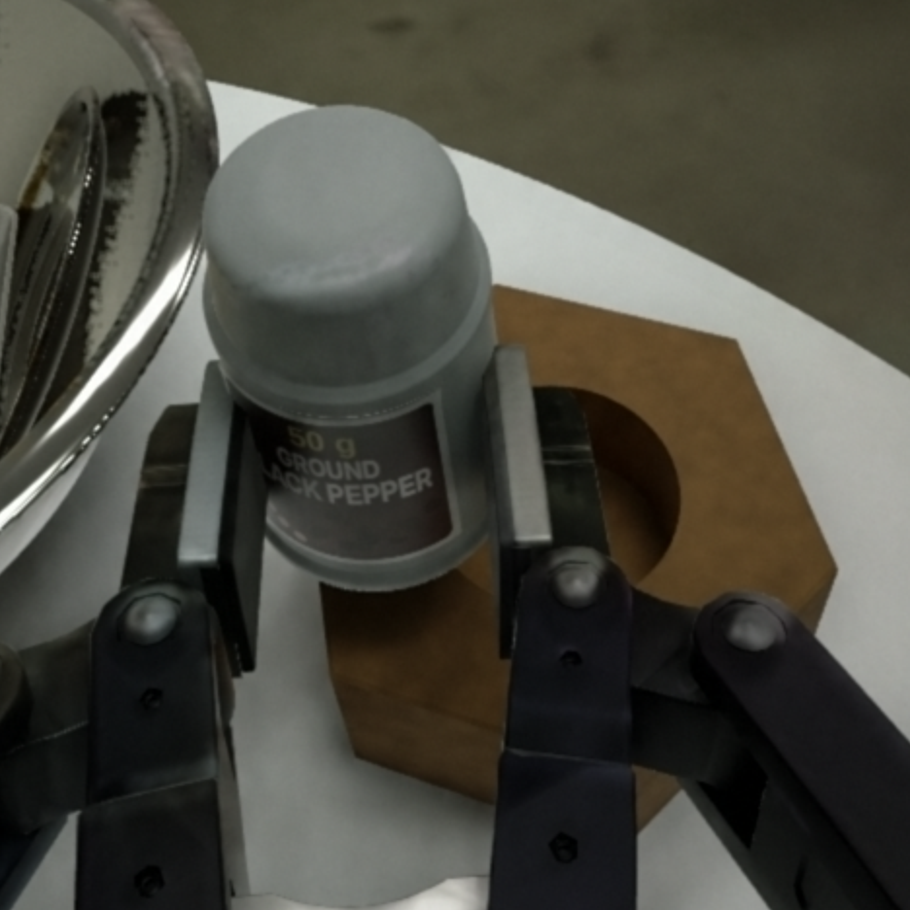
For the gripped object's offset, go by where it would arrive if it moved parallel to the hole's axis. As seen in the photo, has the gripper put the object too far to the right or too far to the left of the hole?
It has put it too far to the left.
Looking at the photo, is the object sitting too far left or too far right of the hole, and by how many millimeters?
Too far left, 28.8 mm
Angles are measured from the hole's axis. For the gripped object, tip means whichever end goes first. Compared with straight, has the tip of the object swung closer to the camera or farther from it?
farther
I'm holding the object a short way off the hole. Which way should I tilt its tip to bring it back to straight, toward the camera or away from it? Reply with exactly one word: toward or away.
toward
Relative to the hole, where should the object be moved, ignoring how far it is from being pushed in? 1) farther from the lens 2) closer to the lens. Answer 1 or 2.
1
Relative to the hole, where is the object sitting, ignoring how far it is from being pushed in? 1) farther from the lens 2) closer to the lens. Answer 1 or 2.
2
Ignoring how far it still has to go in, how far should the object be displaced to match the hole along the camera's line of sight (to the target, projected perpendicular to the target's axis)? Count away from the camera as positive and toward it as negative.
+5.6 mm
